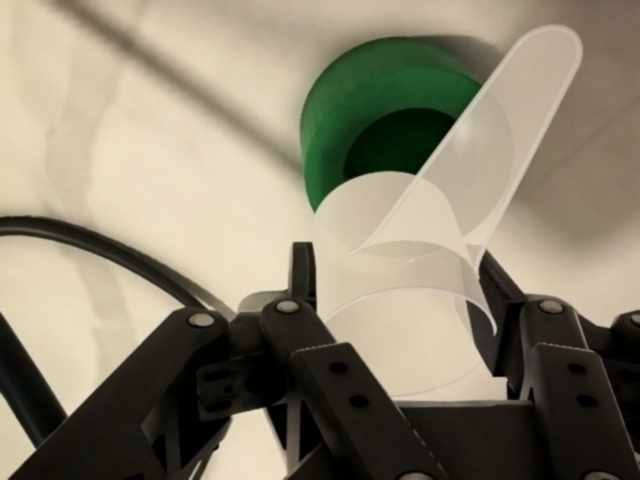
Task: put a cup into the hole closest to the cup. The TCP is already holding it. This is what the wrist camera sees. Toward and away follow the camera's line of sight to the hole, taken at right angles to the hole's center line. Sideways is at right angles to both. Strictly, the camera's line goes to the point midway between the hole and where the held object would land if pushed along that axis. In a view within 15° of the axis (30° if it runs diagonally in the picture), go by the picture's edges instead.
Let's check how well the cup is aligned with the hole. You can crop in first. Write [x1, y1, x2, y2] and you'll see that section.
[160, 40, 540, 420]
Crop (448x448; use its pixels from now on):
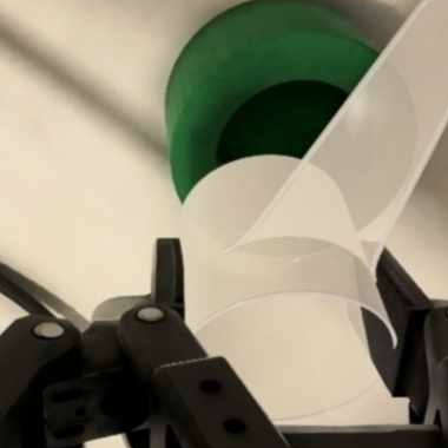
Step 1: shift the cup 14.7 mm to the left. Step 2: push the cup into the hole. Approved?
No. That move goes the wrong way. Swing the cup's back end 6 deg to the right and 9 deg toward the viewer, pivoting on its leading end. Shift the cup 14.7 mm to the right. Then guide it straight in.
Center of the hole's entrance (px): (294, 156)
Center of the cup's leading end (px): (260, 215)
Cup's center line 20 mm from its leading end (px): (269, 270)
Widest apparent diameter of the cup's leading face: 161 px
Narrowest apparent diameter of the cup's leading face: 117 px
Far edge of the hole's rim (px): (316, 217)
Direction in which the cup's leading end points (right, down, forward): [-0.04, -0.70, 0.72]
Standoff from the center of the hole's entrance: 22.9 mm
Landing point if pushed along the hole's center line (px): (247, 174)
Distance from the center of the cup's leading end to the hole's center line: 14.7 mm
